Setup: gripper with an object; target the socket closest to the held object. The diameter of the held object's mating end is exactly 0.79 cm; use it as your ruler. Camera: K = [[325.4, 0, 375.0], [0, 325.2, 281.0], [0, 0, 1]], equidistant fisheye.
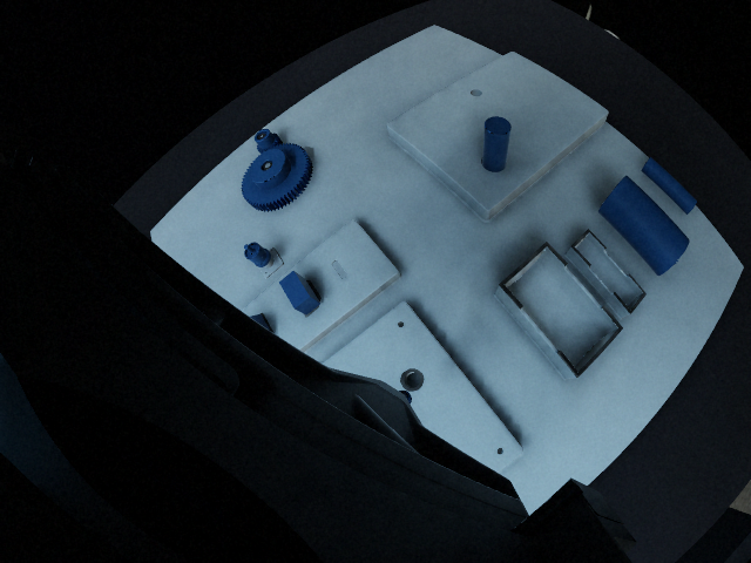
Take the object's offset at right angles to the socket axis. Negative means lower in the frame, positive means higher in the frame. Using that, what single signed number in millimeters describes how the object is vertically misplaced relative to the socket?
-9.0 mm
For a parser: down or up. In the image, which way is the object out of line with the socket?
down
